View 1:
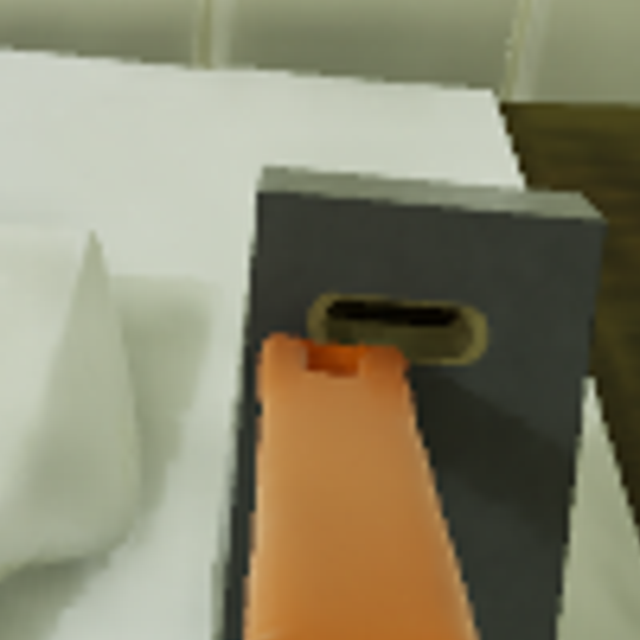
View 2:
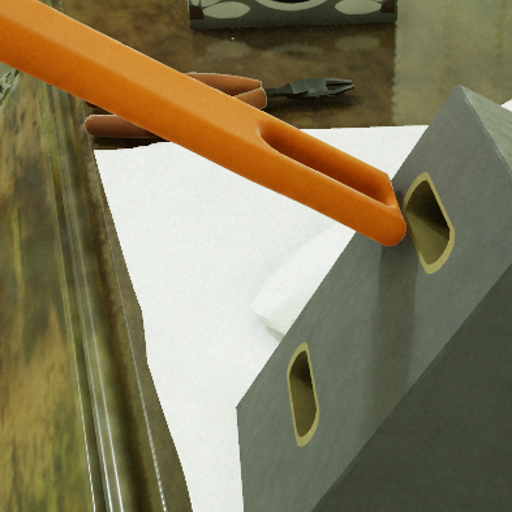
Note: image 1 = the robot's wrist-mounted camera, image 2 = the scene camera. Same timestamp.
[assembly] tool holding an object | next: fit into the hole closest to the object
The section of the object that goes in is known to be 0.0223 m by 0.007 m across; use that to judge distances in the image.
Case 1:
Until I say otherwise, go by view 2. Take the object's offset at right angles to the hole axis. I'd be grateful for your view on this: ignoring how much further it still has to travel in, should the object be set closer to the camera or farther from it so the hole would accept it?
closer
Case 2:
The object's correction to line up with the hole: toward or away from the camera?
Toward
